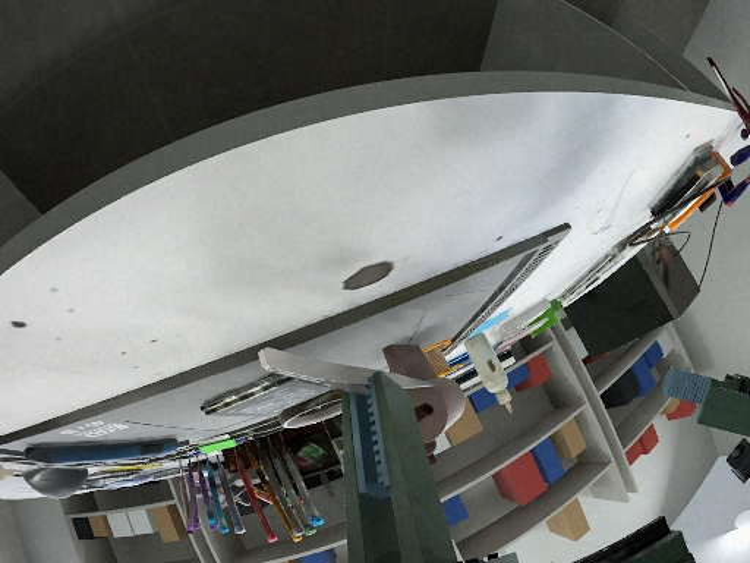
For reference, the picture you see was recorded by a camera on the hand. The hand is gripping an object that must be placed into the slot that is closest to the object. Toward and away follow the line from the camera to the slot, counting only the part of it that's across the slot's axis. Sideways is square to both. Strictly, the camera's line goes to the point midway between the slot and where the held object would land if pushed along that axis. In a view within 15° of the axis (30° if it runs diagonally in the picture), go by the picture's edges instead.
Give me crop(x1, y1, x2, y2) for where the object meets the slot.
crop(350, 330, 500, 480)
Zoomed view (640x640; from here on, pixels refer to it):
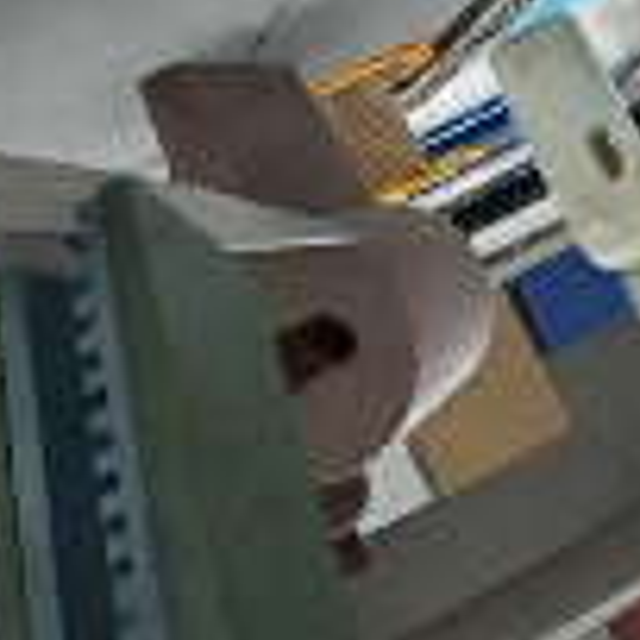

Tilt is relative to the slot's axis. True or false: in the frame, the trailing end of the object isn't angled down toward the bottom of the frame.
True

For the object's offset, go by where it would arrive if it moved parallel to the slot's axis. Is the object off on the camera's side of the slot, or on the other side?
the camera's side

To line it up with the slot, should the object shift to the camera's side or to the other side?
the other side

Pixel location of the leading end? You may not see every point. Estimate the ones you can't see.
[312, 268]

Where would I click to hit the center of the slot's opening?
[290, 362]

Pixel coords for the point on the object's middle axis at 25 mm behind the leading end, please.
[250, 257]

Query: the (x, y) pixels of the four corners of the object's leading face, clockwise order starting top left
[257, 297], [365, 233], [368, 238], [259, 302]

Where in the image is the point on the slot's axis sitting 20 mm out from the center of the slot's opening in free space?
[241, 389]

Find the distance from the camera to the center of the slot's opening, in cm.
21.5 cm

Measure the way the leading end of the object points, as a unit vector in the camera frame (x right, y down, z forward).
[0.45, 0.36, 0.81]

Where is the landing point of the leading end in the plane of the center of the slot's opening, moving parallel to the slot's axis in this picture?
[321, 264]
